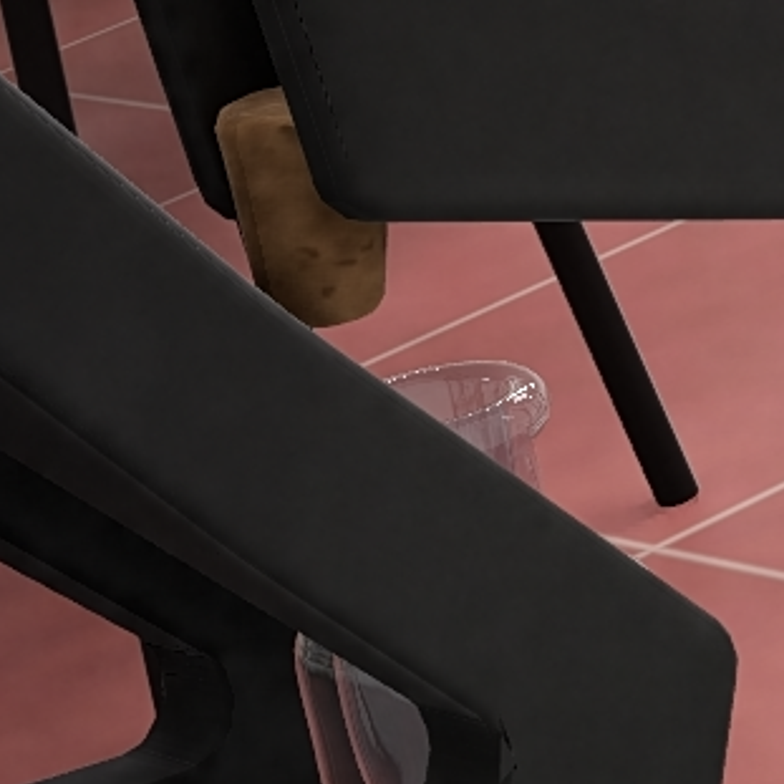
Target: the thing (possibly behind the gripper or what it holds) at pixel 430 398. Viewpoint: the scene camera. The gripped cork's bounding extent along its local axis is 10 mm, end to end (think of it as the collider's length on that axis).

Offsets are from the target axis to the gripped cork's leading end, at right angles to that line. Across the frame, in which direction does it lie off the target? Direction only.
left
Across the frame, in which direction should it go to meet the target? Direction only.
right
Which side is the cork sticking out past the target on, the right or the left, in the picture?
left
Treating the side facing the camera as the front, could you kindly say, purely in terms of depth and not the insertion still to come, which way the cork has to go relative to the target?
Toward the back
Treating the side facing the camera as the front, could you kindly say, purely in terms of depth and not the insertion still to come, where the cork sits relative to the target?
In front of it
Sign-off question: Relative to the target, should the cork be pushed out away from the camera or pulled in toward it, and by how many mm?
Out away from the camera, 3.9 mm
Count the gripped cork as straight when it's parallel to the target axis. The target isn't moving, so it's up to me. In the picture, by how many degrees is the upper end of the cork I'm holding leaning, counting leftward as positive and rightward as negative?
-10°
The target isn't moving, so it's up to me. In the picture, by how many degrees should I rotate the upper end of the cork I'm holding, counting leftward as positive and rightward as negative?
10°
